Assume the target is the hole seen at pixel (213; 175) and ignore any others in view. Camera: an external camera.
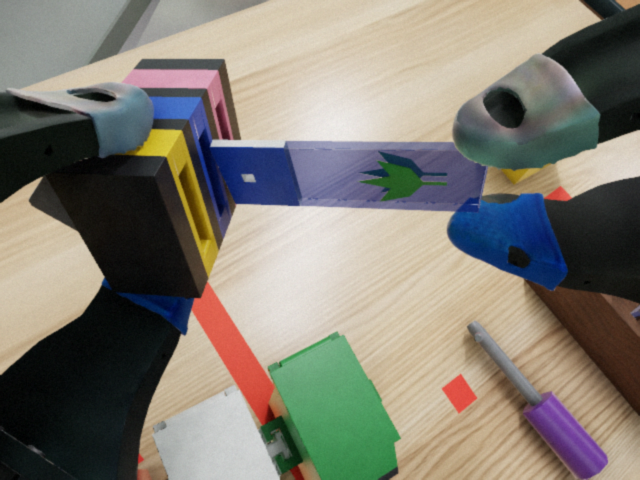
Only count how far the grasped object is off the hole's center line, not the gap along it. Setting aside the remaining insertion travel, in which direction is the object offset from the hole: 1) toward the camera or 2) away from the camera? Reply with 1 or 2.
2
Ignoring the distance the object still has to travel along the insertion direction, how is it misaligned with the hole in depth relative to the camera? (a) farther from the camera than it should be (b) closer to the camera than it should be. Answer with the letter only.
a
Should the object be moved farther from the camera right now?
No
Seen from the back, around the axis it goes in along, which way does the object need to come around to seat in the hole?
Clockwise
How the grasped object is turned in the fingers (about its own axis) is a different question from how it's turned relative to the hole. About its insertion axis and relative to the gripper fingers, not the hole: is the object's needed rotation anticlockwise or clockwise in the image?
clockwise
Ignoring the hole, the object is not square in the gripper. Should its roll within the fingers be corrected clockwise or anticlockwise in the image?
Clockwise
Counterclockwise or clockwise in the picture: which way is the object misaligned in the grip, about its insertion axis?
counterclockwise
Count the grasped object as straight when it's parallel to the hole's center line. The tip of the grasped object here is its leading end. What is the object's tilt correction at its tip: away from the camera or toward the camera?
The tip needs 4° toward the camera.
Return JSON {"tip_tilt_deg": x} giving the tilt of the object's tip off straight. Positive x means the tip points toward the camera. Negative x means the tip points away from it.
{"tip_tilt_deg": -4}
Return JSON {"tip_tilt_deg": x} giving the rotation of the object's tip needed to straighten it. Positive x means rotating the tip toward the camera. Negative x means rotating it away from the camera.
{"tip_tilt_deg": 4}
